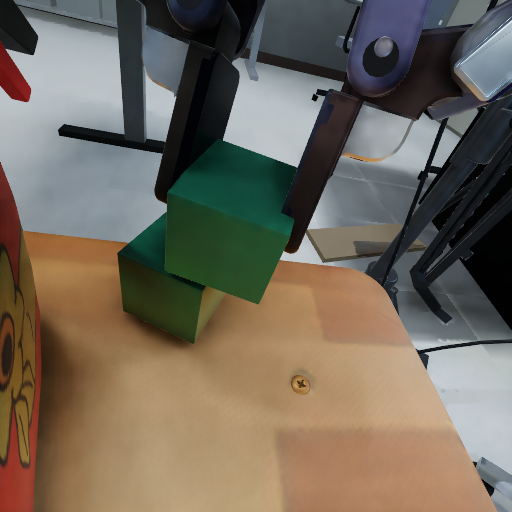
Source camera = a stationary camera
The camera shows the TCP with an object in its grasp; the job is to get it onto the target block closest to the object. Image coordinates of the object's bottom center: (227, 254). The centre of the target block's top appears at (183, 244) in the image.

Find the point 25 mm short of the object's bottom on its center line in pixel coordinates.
(242, 193)

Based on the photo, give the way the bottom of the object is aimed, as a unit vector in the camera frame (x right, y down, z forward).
[-0.23, 0.64, 0.73]

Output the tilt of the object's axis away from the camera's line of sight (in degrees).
41°

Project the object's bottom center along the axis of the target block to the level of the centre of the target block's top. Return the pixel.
(225, 261)

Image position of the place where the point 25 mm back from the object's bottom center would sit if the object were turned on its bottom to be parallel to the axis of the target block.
(241, 186)

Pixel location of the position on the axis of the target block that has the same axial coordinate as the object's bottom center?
(184, 237)

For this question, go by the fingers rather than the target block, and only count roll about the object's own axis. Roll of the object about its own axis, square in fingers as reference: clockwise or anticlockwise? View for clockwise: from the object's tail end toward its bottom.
anticlockwise

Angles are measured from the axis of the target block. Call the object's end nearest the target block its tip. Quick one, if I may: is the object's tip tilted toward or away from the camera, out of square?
Away

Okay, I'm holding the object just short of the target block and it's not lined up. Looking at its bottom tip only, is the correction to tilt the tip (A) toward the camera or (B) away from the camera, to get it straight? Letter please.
A

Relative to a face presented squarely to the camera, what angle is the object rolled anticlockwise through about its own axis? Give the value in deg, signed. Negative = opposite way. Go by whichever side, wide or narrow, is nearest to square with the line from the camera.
-8

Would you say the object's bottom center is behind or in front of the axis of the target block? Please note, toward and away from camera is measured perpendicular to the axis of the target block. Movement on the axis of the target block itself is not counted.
in front

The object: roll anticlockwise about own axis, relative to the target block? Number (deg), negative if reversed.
7

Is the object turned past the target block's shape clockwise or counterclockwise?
counterclockwise
